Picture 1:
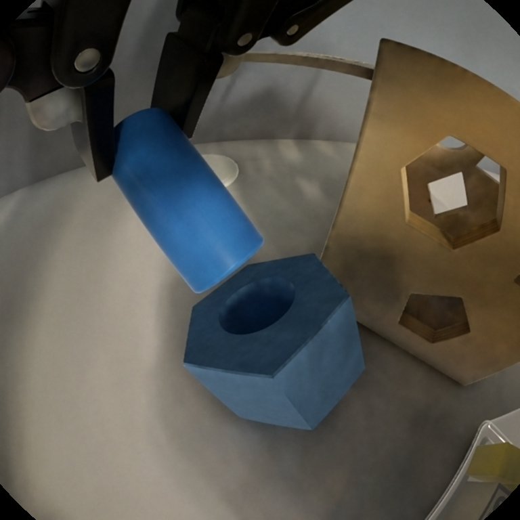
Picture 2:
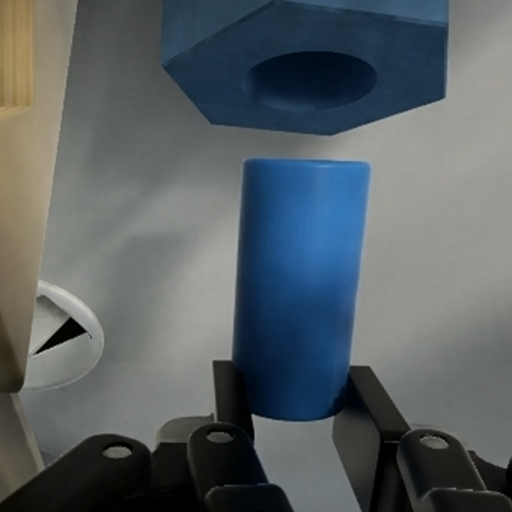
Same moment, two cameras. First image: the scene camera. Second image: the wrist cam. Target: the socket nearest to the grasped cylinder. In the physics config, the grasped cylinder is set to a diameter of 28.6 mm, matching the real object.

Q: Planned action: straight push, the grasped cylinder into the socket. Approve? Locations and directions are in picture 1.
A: Not yet. Swing the grasped cylinder's tail end 9.1° to the right and 16.5° toward the viewer, pivoting on its leading end. Move the grasped cylinder 1.5 mm to the right and 1.7 mm toward the viewer. Then slide it straight in.
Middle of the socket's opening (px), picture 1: [255, 303]
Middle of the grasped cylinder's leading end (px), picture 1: [230, 267]
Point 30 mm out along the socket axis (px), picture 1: [215, 228]
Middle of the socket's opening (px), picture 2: [308, 84]
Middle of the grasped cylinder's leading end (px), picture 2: [306, 159]
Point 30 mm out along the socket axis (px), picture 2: [303, 220]
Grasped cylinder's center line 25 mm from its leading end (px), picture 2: [297, 271]
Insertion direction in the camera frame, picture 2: [0.03, -1.00, 0.01]
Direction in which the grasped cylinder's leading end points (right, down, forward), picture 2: [0.03, -0.95, -0.31]
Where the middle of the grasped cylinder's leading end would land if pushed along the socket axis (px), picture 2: [308, 88]
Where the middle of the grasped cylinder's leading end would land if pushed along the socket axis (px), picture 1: [250, 302]
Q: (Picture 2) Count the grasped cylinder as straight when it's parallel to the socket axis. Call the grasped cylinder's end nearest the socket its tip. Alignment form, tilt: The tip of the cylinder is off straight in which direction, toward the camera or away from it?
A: The tip is off straight by 18.5° toward the camera.
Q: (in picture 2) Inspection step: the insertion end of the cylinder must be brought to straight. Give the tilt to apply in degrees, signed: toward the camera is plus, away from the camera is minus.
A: -18.5°
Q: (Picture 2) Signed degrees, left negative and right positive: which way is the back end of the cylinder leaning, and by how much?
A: -3.0°
